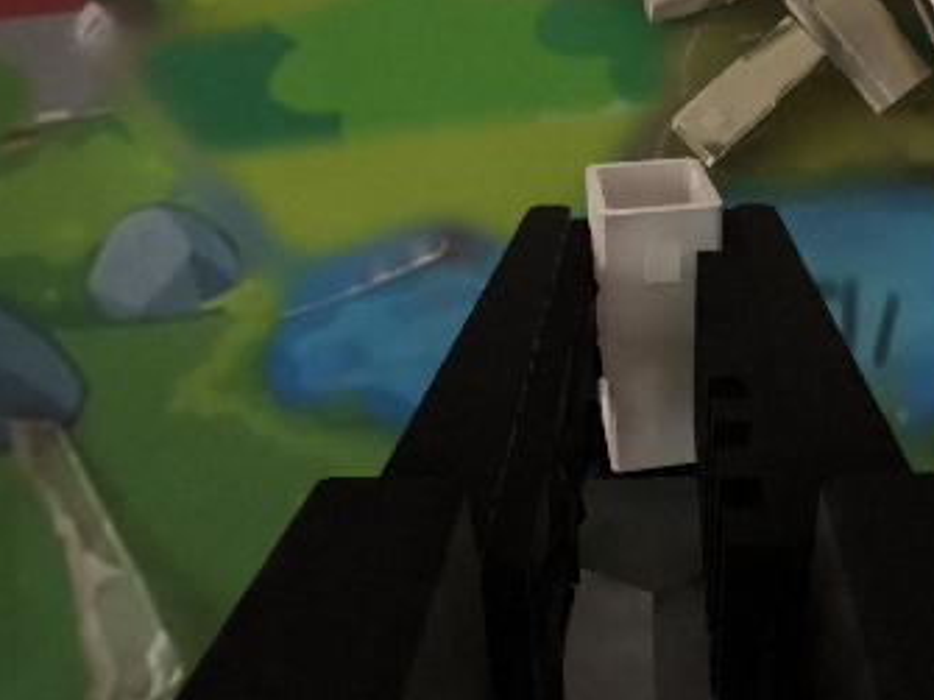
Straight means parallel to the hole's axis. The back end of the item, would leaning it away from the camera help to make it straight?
Yes
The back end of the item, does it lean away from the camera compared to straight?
No
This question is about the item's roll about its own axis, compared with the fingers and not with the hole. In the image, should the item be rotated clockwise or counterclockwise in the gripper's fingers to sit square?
clockwise
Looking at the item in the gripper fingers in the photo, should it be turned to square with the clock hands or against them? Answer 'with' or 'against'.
with
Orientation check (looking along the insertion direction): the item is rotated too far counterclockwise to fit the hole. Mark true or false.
True
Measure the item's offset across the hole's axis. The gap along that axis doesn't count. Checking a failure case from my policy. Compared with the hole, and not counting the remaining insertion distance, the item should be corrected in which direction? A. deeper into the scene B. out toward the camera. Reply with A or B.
A
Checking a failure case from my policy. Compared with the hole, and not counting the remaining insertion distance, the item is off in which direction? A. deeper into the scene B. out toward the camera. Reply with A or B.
B
